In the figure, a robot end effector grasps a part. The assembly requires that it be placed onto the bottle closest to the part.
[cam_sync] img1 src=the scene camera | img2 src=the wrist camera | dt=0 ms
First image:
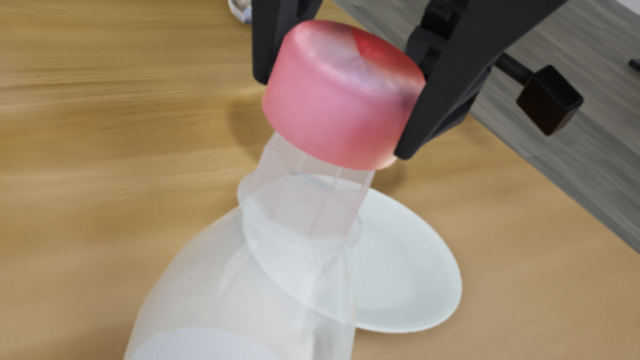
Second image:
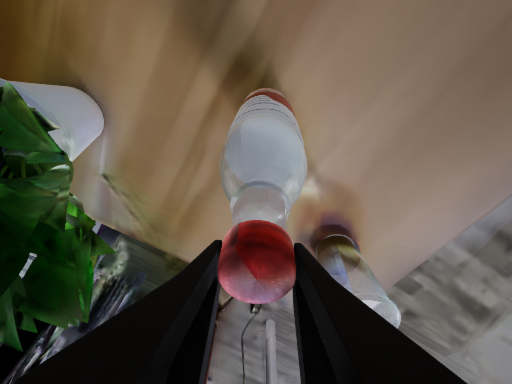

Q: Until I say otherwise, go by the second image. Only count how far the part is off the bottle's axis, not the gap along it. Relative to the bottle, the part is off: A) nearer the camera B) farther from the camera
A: B

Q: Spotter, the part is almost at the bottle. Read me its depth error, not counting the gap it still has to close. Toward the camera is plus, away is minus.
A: -5 mm
